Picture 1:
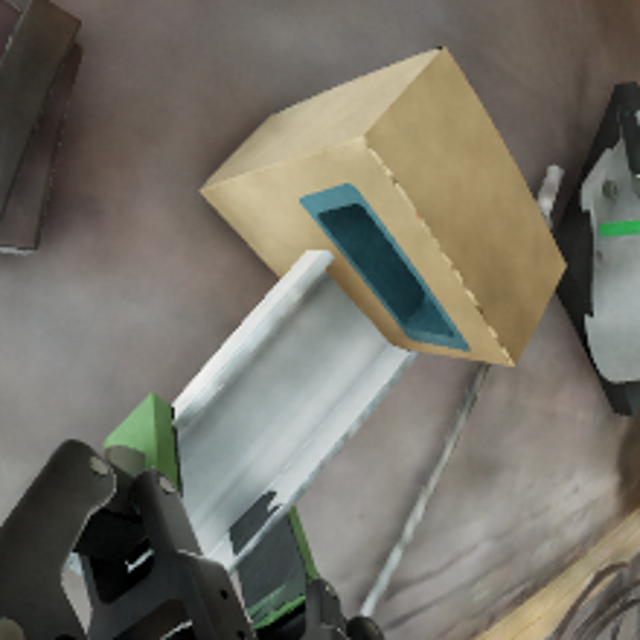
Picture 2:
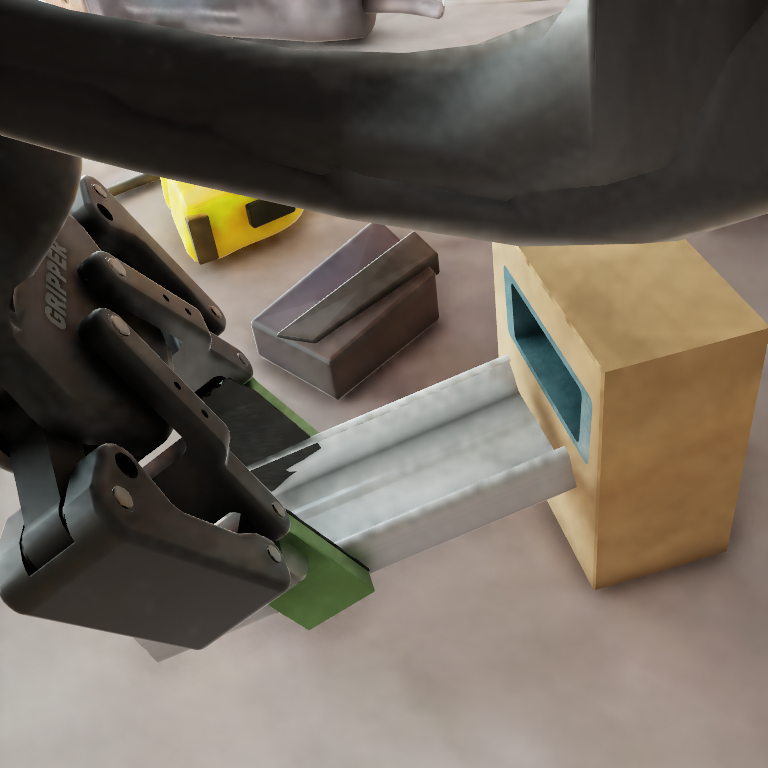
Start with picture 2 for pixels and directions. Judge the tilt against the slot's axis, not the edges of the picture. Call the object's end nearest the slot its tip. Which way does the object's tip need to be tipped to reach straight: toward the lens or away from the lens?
Away from the lens, by 7°.
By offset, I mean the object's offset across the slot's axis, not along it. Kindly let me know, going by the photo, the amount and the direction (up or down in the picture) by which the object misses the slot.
Down, 16.1 mm
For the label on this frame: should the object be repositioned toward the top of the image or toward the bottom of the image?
Top
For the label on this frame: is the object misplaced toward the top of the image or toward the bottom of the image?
Bottom
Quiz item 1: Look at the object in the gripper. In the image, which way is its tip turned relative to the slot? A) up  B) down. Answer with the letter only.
A
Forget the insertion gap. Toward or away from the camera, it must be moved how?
Toward the camera
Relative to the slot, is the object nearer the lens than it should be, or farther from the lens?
Farther
